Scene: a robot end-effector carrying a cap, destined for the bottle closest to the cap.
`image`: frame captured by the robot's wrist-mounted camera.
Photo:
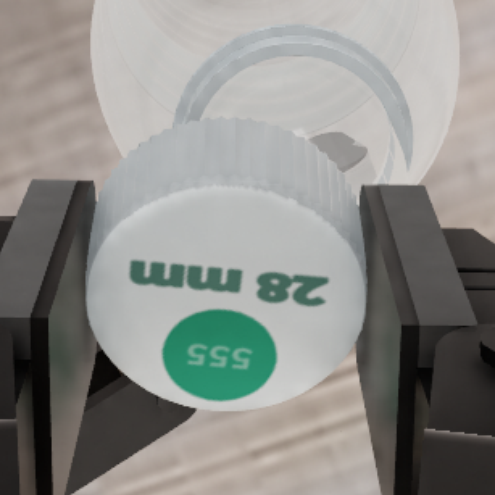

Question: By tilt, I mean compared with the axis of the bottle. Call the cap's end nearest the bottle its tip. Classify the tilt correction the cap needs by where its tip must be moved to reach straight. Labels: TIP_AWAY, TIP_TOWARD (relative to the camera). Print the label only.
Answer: TIP_AWAY
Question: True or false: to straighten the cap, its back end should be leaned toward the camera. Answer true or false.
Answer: true
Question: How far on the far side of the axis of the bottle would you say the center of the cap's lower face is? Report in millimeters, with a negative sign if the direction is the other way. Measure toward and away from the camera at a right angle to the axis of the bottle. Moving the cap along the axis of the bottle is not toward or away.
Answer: +1
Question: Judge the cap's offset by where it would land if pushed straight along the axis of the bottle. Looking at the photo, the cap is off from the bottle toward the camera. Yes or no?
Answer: No
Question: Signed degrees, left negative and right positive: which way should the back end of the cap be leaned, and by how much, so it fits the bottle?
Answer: +2.6°
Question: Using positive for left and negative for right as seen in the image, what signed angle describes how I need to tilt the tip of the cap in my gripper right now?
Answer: 2.6°
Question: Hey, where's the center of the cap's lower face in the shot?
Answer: (226, 233)
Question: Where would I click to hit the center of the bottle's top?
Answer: (300, 185)
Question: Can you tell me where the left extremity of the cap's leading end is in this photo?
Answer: (93, 245)
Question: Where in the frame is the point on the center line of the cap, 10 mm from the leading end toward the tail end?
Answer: (226, 285)
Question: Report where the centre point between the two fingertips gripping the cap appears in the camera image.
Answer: (225, 286)
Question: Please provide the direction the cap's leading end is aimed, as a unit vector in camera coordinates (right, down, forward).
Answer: [0.04, -0.43, 0.90]
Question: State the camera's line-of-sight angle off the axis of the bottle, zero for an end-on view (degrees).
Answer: 20.1
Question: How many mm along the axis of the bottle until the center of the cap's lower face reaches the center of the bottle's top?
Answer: 11 mm
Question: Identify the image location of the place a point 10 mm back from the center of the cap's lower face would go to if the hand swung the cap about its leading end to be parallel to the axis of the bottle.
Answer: (228, 268)
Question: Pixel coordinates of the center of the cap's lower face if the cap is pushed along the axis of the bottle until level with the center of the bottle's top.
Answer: (225, 200)
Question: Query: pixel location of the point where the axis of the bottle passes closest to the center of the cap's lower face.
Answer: (307, 218)
